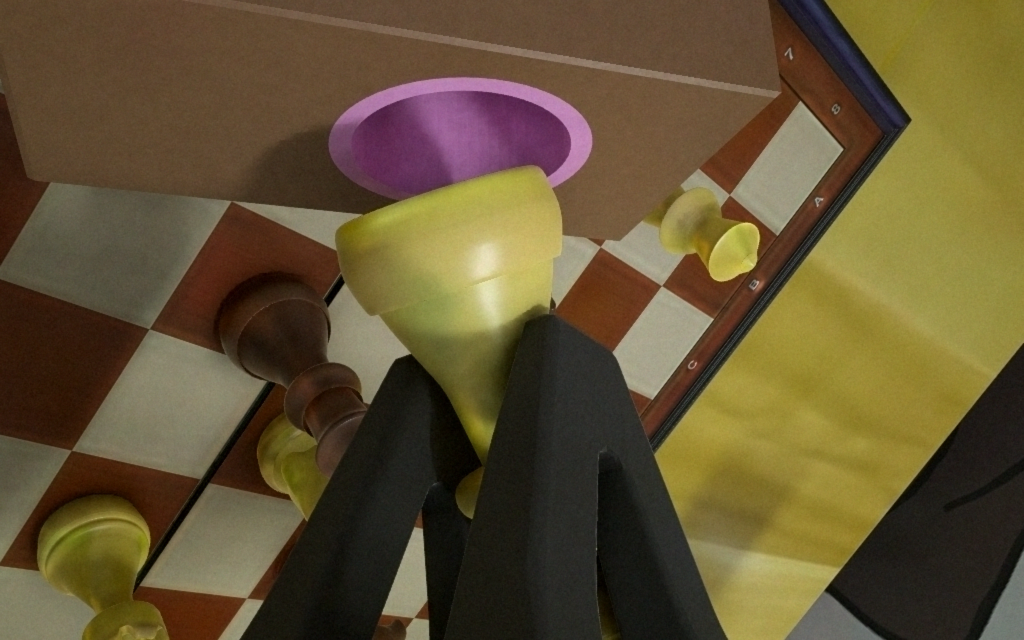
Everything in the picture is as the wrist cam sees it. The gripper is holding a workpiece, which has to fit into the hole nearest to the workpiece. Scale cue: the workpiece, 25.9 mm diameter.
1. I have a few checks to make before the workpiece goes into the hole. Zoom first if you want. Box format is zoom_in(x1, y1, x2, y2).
zoom_in(170, 0, 700, 530)
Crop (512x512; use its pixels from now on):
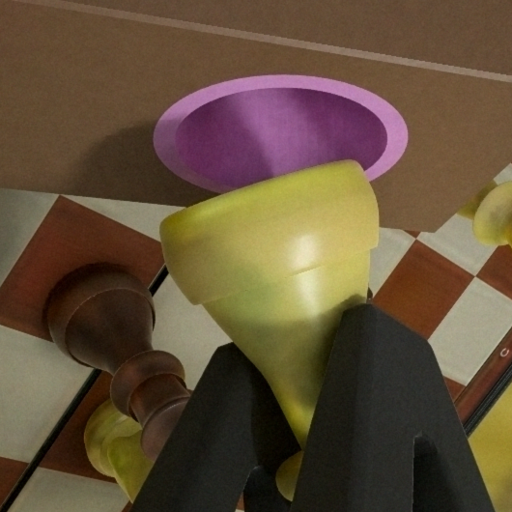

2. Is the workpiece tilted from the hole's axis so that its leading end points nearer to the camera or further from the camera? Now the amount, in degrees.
22° nearer

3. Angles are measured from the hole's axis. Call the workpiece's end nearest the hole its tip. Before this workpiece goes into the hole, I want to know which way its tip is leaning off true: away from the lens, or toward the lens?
Toward the lens

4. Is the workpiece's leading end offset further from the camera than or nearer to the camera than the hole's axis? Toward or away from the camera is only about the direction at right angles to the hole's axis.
nearer

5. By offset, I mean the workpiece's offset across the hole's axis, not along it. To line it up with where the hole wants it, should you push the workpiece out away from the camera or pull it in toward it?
Push out
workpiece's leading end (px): [258, 190]
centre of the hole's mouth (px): [281, 145]
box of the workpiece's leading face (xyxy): [156, 157, 359, 223]
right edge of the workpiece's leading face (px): [358, 158]
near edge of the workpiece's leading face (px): [269, 178]
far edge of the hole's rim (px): [281, 192]
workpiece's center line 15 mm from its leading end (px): [297, 311]
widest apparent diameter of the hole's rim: 213 px
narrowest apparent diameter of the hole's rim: 104 px
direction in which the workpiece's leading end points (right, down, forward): [-0.31, -0.95, -0.07]
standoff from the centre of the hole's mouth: 8.3 mm
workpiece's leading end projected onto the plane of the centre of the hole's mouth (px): [257, 128]
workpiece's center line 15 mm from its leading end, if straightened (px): [260, 311]
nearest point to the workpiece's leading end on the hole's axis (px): [283, 205]
